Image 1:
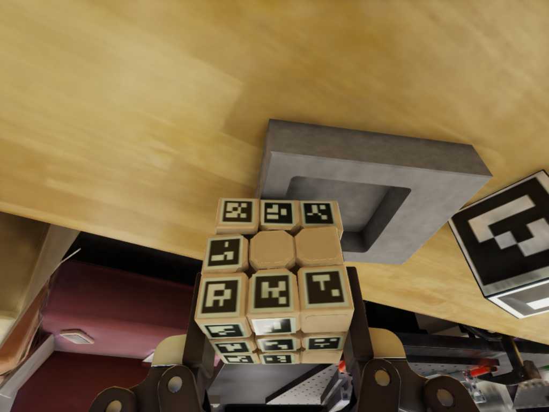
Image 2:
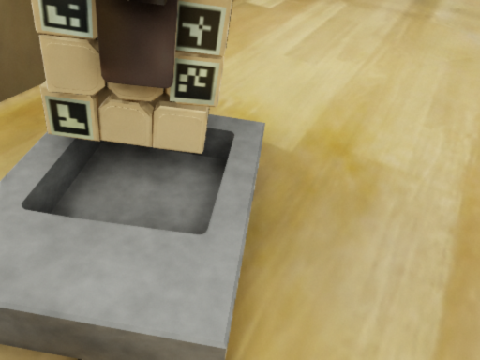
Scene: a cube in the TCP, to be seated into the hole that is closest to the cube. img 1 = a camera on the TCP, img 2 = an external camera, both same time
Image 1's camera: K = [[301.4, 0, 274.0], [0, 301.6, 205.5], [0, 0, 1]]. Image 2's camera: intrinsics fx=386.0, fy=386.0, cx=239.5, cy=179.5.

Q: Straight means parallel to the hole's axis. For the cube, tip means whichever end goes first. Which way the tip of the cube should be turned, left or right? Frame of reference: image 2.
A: It should be turned to the right.
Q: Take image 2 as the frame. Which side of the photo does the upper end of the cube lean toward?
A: The right.
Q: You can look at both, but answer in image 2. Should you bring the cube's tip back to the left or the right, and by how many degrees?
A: The right, 4°
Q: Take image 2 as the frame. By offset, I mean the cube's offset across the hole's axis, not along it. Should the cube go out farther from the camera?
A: No
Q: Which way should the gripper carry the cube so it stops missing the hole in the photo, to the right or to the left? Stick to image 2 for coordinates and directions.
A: It should carry it to the left.
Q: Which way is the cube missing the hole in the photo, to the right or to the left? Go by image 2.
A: It's missing it to the right.
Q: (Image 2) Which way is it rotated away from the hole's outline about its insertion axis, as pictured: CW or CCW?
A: CCW
